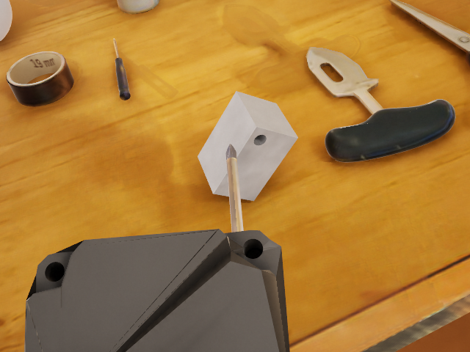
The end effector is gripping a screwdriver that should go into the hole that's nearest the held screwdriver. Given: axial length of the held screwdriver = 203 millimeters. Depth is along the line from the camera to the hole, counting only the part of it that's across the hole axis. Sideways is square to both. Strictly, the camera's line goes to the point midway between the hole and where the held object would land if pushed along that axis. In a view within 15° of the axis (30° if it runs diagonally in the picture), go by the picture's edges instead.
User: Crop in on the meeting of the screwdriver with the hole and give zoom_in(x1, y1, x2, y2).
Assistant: zoom_in(150, 80, 270, 200)
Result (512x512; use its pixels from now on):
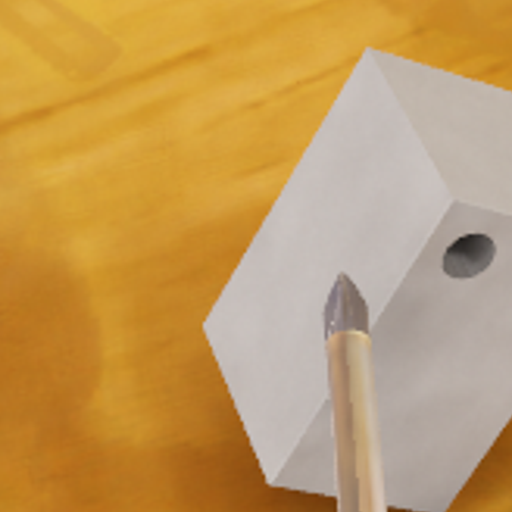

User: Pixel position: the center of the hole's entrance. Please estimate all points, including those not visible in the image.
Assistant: (468, 256)

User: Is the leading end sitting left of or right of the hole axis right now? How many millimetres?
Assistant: 13.6 mm left

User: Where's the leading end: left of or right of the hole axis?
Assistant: left

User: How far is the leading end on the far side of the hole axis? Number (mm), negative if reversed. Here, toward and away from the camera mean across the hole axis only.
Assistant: -10.3

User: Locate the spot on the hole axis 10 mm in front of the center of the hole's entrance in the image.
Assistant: (499, 311)

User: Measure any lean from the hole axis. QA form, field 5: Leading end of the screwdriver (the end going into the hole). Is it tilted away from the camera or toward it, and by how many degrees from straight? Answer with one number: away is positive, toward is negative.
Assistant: -4°

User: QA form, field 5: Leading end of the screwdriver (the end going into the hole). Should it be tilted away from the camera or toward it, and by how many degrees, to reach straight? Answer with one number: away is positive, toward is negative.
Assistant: 4°

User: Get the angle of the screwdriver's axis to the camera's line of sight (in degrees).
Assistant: 50

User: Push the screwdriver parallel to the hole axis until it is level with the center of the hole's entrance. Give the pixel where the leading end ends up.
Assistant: (333, 255)

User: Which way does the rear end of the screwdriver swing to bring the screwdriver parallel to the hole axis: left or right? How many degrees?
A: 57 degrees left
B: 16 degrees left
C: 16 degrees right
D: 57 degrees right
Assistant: C

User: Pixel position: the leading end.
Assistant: (342, 273)

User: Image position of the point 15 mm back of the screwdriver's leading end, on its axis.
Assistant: (351, 381)
